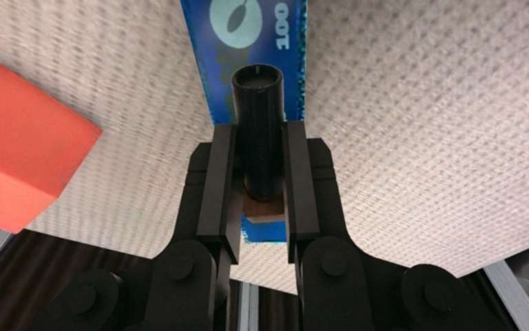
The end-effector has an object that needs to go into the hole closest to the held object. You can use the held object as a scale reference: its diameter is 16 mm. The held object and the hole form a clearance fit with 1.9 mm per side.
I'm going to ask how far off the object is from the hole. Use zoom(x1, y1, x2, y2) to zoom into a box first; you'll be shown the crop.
zoom(130, 20, 340, 230)
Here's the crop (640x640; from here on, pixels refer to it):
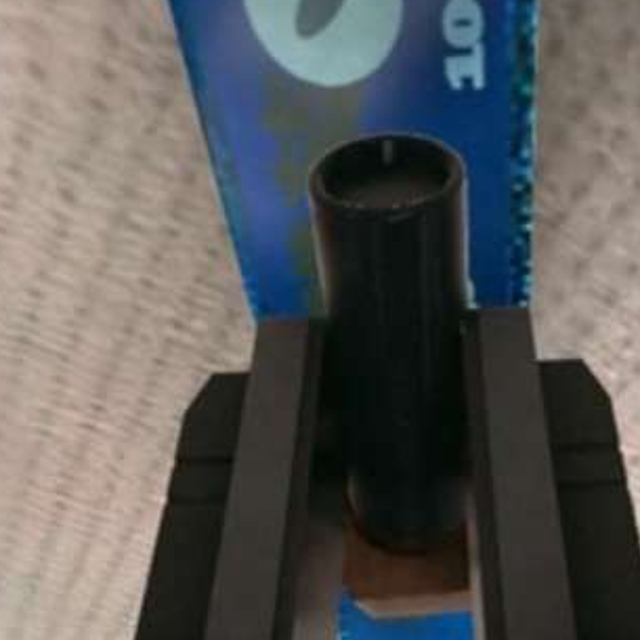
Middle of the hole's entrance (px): [412, 483]
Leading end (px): [413, 490]
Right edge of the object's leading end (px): [476, 488]
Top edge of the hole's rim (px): [412, 412]
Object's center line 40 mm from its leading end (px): [389, 210]
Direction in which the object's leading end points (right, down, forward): [0.06, 0.67, 0.74]

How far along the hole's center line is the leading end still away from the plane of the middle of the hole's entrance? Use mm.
Unclear from nearly end-on: probably 0 to 11 mm. A side view would help.
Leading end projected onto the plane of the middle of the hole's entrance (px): [414, 498]
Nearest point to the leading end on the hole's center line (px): [410, 474]

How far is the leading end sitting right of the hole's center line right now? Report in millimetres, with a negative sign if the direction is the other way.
0

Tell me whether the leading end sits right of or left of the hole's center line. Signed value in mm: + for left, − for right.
0

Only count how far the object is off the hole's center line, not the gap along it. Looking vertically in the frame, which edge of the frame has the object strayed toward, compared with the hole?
The bottom edge

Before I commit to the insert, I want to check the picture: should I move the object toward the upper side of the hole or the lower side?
Move it toward the upper side in the picture.

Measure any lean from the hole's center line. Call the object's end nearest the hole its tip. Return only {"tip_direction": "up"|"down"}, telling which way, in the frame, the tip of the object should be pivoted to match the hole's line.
{"tip_direction": "up"}

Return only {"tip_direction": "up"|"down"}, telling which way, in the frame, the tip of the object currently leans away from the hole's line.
{"tip_direction": "down"}
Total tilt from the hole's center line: 26.7°
